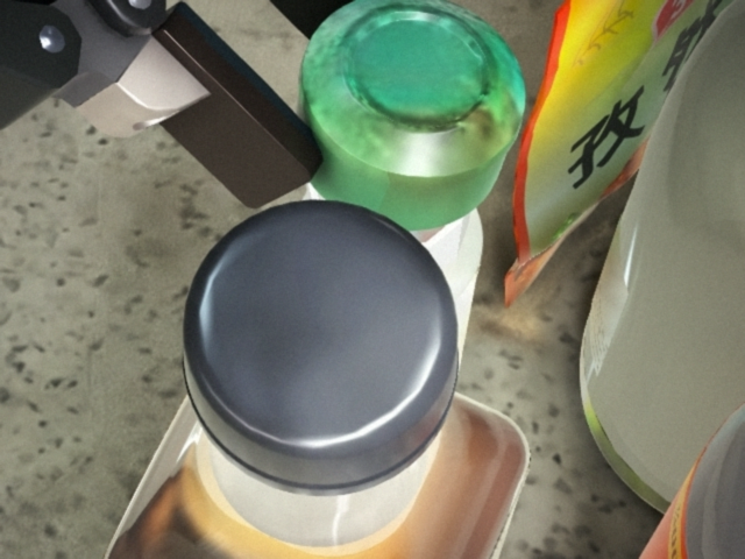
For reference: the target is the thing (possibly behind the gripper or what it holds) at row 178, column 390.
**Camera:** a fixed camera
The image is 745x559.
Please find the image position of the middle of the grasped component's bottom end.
(397, 142)
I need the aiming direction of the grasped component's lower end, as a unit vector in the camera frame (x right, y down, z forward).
[-0.16, 0.50, 0.85]
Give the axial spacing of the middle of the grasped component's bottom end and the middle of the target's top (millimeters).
28.5 mm
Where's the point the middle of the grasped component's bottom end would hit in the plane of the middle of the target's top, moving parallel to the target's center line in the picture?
(392, 208)
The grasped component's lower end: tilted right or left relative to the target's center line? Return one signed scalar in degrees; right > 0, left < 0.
-7
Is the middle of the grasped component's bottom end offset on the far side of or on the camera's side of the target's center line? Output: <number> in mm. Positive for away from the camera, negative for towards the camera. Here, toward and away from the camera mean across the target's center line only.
-6.4
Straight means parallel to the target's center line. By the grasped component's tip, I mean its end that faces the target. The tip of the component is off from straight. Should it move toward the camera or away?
away
